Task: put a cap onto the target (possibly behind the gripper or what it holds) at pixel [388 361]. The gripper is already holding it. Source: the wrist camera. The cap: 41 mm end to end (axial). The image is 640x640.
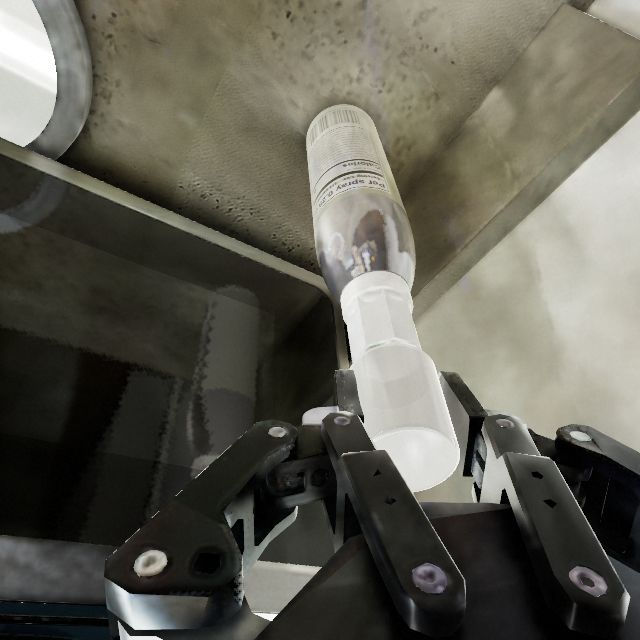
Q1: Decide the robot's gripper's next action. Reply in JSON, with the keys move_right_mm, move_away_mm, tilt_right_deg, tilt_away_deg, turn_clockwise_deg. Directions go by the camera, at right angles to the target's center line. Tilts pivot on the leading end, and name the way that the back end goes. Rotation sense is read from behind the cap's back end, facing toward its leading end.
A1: {"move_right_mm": 0.4, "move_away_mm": -1.6, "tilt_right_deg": 0, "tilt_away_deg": 13, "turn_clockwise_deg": 0}
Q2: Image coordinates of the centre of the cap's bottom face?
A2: (391, 379)
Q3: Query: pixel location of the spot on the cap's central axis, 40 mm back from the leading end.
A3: (408, 460)
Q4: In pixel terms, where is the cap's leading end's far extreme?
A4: (398, 410)
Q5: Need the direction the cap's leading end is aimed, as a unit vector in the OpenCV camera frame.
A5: [0.00, -0.55, 0.83]
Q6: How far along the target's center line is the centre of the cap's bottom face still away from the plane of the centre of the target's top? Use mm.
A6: 7.8 mm
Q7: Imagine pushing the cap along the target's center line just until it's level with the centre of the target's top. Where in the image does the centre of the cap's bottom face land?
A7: (388, 363)
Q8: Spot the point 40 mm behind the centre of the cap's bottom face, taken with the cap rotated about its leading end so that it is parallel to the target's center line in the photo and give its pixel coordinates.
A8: (412, 475)
